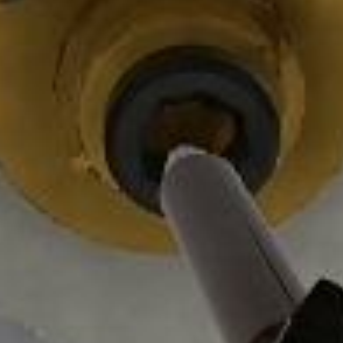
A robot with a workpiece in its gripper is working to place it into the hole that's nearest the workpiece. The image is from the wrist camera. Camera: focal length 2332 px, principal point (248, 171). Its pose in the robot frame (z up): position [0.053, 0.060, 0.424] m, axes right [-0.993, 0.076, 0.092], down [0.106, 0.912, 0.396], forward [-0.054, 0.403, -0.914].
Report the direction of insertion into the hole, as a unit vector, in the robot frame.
[0.00, 0.00, -1.00]

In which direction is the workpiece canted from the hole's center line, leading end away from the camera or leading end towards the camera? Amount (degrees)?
away, 6.9°

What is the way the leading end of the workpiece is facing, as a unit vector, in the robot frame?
[0.08, 0.13, -0.99]

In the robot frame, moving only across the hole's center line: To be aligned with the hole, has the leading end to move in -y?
no

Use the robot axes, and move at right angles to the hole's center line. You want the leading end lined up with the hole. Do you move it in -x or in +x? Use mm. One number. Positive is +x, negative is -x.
-1.2

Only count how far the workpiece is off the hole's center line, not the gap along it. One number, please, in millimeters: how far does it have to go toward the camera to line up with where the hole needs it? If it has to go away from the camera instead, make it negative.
-1.1 mm

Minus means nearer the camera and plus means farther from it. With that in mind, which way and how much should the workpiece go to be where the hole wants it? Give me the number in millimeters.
+1.1 mm

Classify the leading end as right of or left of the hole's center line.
left

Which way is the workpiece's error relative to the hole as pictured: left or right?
Left

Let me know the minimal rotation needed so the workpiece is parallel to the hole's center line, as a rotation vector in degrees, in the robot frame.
[-7, 5, 0]

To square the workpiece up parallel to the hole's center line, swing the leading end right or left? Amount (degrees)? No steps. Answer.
right, 5.3°
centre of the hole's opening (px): (192, 144)
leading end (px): (184, 161)
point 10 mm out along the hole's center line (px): (200, 184)
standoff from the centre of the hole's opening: 6.5 mm
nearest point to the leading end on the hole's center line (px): (197, 169)
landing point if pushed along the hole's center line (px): (180, 136)
